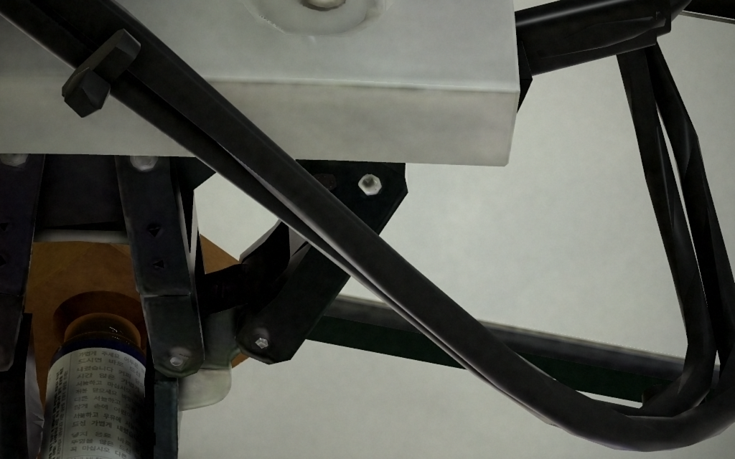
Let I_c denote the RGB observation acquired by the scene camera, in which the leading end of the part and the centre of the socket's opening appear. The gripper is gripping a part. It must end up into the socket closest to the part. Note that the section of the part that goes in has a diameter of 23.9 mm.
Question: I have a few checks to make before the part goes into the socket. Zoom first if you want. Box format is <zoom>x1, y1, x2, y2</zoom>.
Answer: <zoom>0, 169, 290, 459</zoom>
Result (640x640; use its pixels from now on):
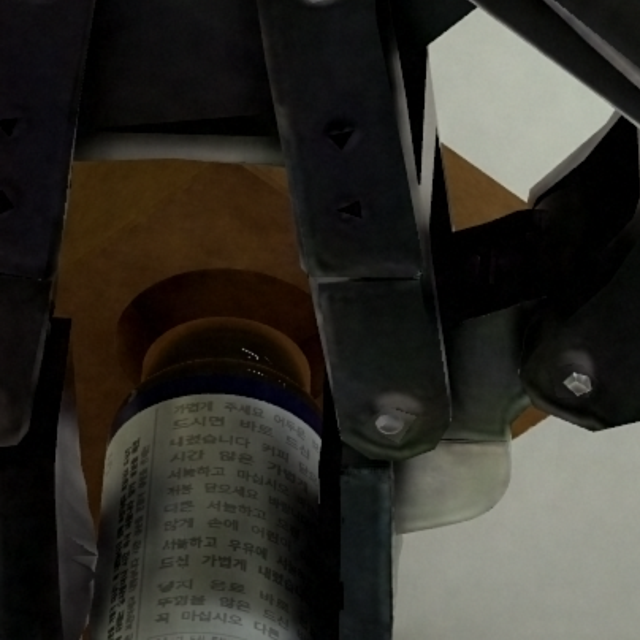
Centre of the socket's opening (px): [228, 346]
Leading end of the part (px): [226, 374]
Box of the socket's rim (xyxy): [115, 268, 342, 422]
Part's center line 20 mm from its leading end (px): [215, 513]
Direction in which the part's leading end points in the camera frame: [-0.02, -0.70, 0.71]
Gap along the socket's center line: 5 mm
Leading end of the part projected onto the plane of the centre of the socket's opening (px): [229, 343]
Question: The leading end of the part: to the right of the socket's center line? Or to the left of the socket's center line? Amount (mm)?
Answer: 0 mm
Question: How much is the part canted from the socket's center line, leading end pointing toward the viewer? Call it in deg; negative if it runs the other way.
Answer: 0
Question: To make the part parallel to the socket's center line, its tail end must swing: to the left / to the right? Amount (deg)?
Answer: 0°
